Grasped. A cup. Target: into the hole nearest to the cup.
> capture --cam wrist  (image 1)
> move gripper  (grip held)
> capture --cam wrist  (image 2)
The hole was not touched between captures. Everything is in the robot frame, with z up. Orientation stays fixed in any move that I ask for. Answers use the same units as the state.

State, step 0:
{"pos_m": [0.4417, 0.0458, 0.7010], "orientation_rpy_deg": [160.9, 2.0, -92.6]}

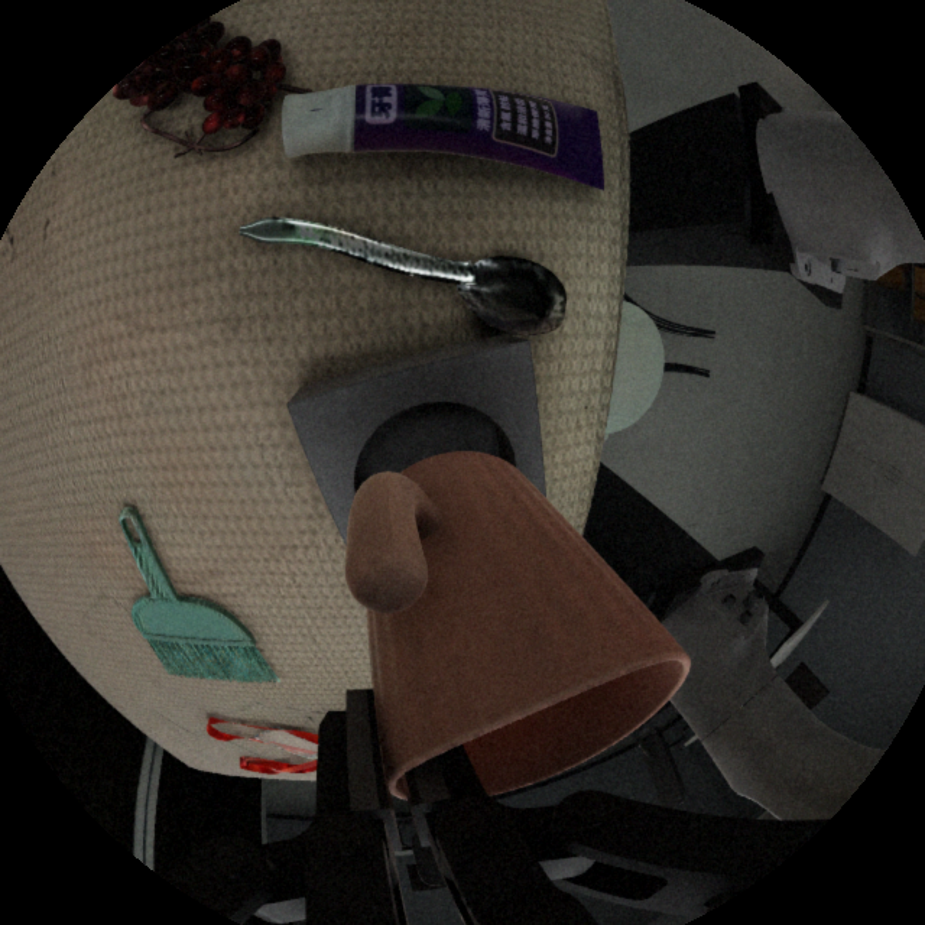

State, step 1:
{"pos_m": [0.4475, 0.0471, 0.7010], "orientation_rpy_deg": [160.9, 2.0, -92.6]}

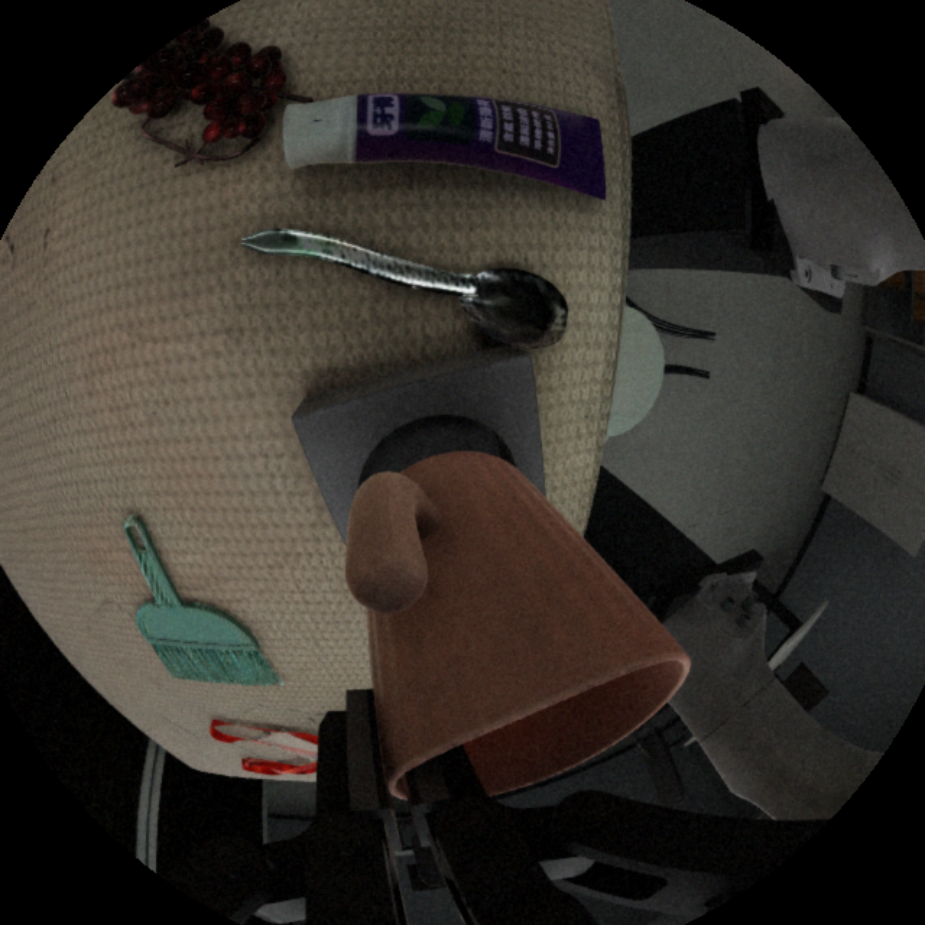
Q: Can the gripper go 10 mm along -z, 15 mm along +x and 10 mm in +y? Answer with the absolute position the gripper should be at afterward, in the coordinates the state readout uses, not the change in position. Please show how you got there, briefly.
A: Now at [0.4475, 0.0471, 0.7010]
Move by [0.0150, 0.0100, -0.0100]
x: 0.4475 + 0.0150 = 0.4625
y: 0.0471 + 0.0100 = 0.0571
z: 0.7010 - 0.0100 = 0.6910
So: [0.4625, 0.0571, 0.6910]
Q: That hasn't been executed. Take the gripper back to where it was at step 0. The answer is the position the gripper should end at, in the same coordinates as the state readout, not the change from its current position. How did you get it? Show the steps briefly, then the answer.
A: Now at [0.4475, 0.0471, 0.7010]
Move by [-0.0058, -0.0013, 0.0000]
x: 0.4475 - 0.0058 = 0.4417
y: 0.0471 - 0.0013 = 0.0458
z: 0.7010 + 0.0000 = 0.7010
So: [0.4417, 0.0458, 0.7010]
